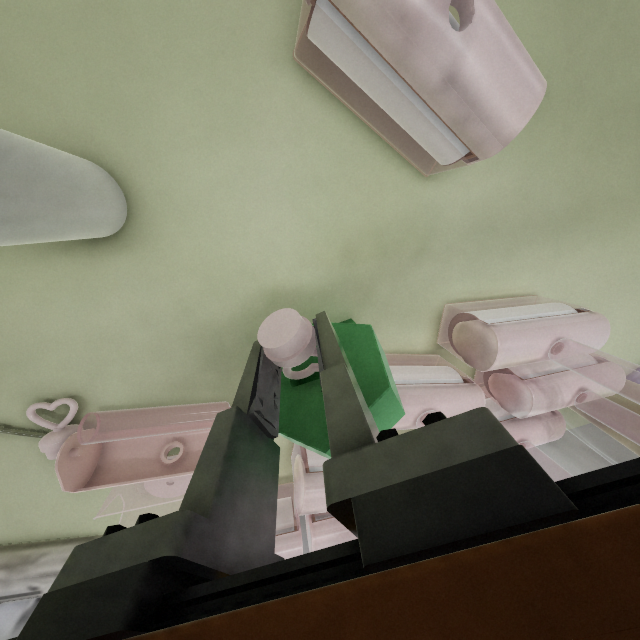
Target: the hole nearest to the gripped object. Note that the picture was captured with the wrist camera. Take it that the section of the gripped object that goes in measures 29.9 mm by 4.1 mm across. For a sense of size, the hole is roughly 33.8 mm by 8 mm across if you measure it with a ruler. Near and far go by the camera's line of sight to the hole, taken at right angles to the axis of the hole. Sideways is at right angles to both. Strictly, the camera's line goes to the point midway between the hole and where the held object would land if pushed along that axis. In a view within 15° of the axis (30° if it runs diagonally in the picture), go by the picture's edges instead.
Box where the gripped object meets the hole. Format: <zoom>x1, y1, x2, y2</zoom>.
<zoom>220, 280, 380, 440</zoom>
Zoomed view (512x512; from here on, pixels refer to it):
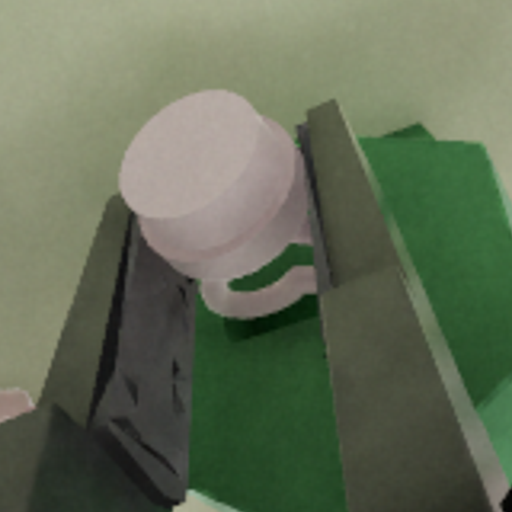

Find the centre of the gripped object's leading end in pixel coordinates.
(312, 294)

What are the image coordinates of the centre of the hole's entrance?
(314, 294)

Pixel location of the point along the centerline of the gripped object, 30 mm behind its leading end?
(223, 192)

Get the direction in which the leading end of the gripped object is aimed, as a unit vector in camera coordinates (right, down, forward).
[0.37, 0.59, 0.71]

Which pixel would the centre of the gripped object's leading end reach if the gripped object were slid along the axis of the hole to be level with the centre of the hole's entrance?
(319, 302)

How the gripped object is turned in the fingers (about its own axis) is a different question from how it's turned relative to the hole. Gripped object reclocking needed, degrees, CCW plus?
+6°

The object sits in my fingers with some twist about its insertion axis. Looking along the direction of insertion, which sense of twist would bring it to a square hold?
Counterclockwise

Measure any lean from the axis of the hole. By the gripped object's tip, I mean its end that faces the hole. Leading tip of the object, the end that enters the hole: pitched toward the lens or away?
Away

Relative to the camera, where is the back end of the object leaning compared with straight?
Toward the camera

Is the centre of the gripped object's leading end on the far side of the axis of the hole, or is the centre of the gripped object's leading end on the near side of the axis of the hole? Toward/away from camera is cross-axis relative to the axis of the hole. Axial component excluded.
Near side

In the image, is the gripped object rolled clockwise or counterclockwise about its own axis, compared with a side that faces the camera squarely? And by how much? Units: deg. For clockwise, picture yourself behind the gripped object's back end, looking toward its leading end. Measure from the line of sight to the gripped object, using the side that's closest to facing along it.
Clockwise, 30°

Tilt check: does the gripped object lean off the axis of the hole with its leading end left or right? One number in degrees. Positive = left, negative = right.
+1
